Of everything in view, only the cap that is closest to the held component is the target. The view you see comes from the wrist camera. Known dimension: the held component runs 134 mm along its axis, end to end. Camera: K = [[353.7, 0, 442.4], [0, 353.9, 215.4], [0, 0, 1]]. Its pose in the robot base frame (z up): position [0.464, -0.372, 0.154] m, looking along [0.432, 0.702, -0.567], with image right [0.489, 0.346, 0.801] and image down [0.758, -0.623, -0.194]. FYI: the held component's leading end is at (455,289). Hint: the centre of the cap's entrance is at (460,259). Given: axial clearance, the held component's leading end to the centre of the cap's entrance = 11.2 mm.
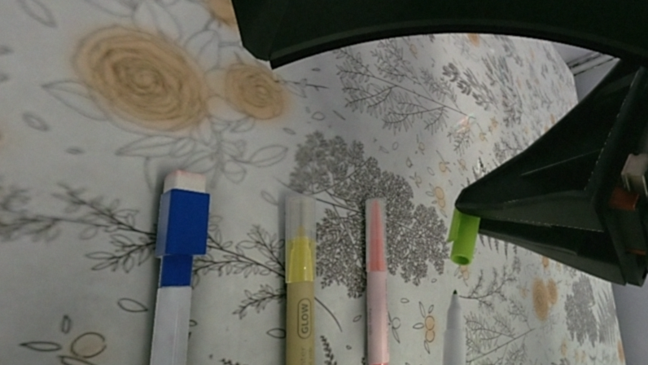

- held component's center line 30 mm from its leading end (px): (454,347)
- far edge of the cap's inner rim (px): (460,263)
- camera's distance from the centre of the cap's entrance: 17.8 cm
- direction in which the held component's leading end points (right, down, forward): [0.04, -0.71, 0.70]
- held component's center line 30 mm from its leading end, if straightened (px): (442,349)
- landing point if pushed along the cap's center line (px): (459,270)

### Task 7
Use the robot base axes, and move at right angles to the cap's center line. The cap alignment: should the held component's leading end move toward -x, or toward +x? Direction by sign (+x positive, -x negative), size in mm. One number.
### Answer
-9

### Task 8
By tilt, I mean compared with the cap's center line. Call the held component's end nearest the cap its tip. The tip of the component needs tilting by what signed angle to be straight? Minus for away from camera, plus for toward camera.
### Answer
+10°

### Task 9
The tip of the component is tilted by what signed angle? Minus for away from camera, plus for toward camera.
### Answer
-10°

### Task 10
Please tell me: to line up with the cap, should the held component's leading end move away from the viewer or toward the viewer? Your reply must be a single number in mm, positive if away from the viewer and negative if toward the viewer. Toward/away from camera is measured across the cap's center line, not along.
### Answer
-11

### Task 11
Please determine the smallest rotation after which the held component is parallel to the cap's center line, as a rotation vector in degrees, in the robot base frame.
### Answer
[13, 3, 2]

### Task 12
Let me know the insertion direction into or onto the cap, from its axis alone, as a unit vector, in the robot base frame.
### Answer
[-0.26, 0.97, 0.00]

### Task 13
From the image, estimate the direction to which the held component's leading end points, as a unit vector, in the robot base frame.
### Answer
[-0.22, 0.95, -0.23]
